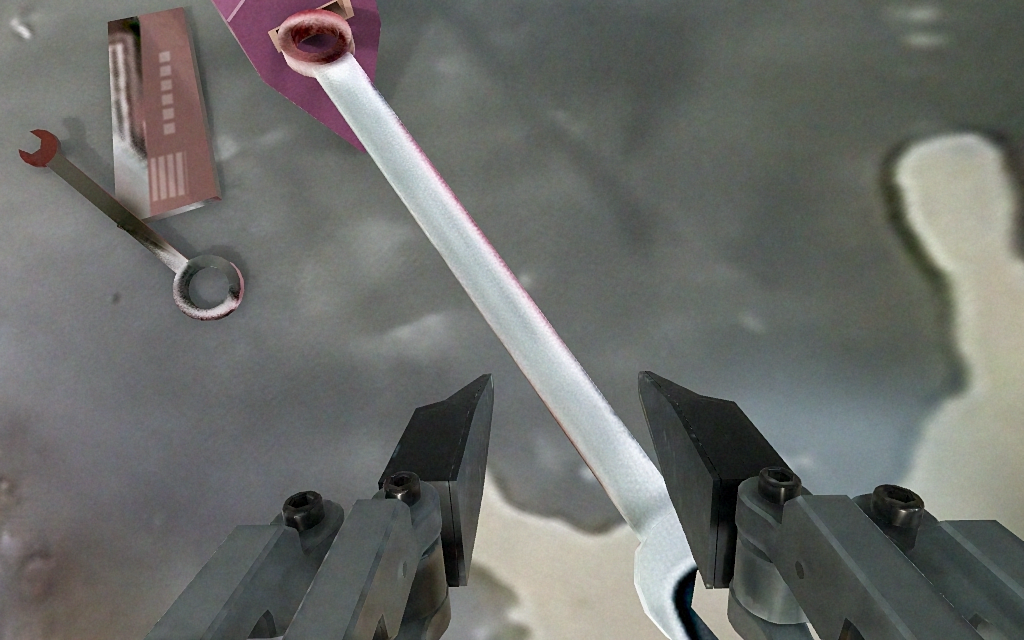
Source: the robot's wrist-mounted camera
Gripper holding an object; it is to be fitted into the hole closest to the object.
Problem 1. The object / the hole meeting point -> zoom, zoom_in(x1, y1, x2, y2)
zoom_in(180, 0, 430, 250)
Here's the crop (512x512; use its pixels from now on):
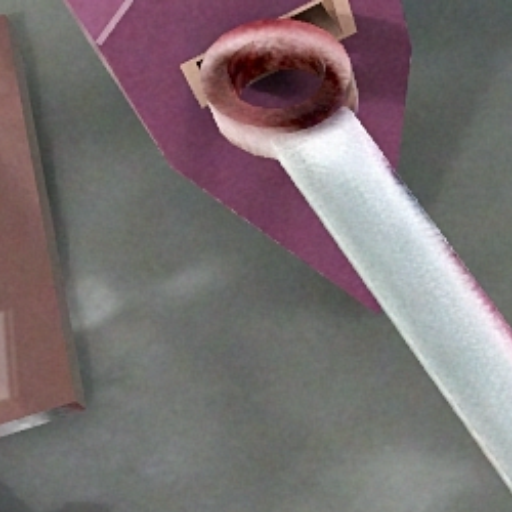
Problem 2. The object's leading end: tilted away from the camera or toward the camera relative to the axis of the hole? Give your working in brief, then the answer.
If it were straight, the object would be seen about 46° from end-on
It's seen about 40° from end-on
Its rear end leans 46 - 40 = 6° toward the camera, so its leading end points away from the camera
Answer: Away
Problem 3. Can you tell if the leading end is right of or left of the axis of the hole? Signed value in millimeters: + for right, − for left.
-2.8
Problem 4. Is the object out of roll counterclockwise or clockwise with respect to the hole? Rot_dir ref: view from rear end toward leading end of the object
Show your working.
Across its leading end, its midline runs from [216, 53] to [277, 29]
Matched to the hole, that would run from [217, 56] to [276, 27]
So it's rolled about 5° clockwise
Answer: Clockwise
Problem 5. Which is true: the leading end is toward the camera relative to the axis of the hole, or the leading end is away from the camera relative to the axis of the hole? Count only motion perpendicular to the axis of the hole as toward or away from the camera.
Toward
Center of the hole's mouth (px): [271, 47]
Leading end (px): [247, 41]
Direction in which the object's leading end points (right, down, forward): [-0.57, -0.79, 0.24]
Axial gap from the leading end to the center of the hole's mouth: 1.6 mm
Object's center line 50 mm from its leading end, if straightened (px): [405, 273]
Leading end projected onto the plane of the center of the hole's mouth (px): [242, 34]
